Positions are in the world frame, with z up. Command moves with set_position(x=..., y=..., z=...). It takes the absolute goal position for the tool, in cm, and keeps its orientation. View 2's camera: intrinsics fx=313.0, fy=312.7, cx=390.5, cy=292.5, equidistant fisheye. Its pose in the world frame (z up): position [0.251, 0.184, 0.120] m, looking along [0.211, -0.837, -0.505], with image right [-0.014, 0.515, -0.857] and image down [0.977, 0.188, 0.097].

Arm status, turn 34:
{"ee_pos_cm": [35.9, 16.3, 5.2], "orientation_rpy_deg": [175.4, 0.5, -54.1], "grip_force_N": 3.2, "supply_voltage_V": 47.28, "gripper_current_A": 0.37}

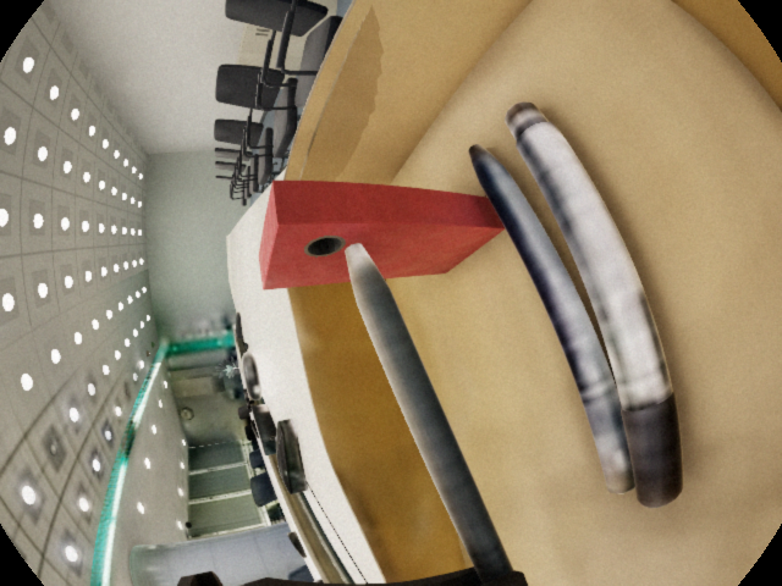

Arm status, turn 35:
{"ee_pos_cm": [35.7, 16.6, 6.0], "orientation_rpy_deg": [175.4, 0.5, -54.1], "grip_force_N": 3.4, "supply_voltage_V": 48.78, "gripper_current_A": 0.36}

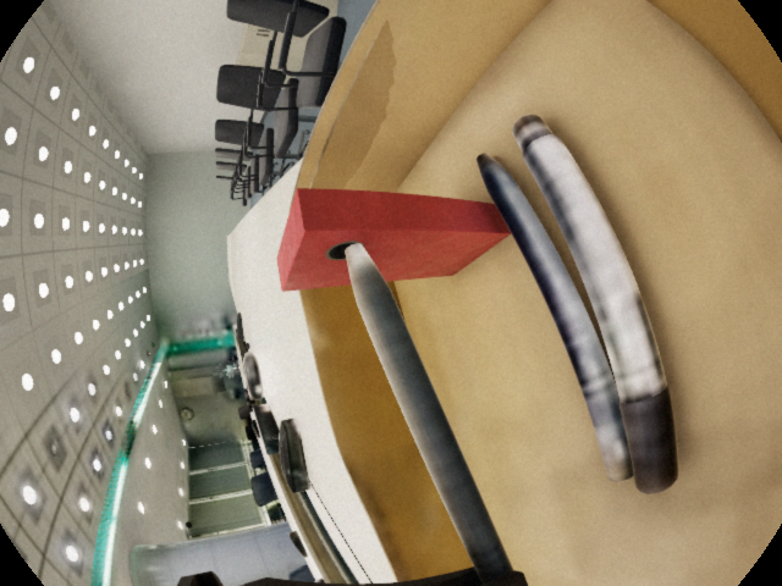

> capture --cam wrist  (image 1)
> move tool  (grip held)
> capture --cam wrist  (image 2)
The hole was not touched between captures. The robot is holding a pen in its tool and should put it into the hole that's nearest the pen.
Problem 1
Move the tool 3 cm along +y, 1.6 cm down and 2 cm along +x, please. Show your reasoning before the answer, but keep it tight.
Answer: Now at [35.7, 16.6, 6.0]
Move by [2.0, 3.0, -1.6]
x: 35.7 + 2.0 = 37.7
y: 16.6 + 3.0 = 19.6
z: 6.0 - 1.6 = 4.4
So: set_position(x=37.7, y=19.6, z=4.4)
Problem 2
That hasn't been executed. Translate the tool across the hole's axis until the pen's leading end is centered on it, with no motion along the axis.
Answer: set_position(x=36.1, y=15.9, z=5.9)
